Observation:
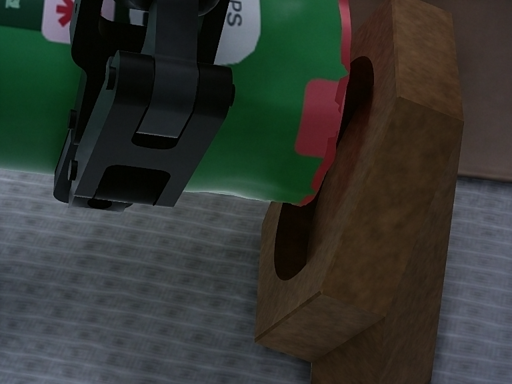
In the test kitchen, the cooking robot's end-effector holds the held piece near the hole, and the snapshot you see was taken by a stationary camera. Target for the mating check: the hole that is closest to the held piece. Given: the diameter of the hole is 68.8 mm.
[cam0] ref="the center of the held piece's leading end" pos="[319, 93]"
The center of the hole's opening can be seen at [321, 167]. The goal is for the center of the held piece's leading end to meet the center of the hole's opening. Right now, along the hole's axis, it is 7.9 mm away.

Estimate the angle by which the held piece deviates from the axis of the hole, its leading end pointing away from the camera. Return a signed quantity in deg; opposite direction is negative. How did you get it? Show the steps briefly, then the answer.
If it were straight, the held piece would be seen about 77° from end-on
It's seen about 75° from end-on
Its back end leans 77 - 75 = 2° towards the camera, so its leading end points away from the camera
Final answer: 2
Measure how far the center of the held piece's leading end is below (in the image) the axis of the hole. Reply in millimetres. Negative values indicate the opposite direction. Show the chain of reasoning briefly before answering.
Leading end at [319, 93], hole at [321, 167]
Gap along the axis ≈ 7.9 mm
Pushed straight in, it lands at [344, 102]
Its miss has a component of 69.0 px up in the image
Scale that way ≈ 3.46 px/mm
Offset = 69.0 / 3.46 = 19.9 mm
Final answer: -19.9
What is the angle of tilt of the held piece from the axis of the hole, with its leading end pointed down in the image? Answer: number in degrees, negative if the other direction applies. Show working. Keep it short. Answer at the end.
Leading end at [319, 93]
50 mm back along its center line: [149, 68]
If it were straight, that would be at [158, 30]
The difference has a component of 38.6 px down in the image
At about 3.55 px/mm, that's 38.6 / 3.55 = 10.9 mm
Its back end leans asin(10.9 / 50) = 13° that way, so its leading end points up in the image
Final answer: -13
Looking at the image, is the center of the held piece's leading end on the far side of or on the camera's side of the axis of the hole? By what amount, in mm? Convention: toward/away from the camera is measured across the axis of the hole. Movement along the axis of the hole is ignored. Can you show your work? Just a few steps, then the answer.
Leading end at [319, 93], hole at [321, 167]
Gap along the axis ≈ 7.9 mm
Pushed straight in, it lands at [344, 102]
Its miss has a component of 2.3 px away from the camera
Scale that way ≈ 0.83 px/mm
Offset = 2.3 / 0.83 = 2.8 mm
Final answer: far side, 2.8 mm
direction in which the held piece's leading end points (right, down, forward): [0.97, 0.12, 0.22]
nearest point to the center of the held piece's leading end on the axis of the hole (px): [296, 158]
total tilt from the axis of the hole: 13°
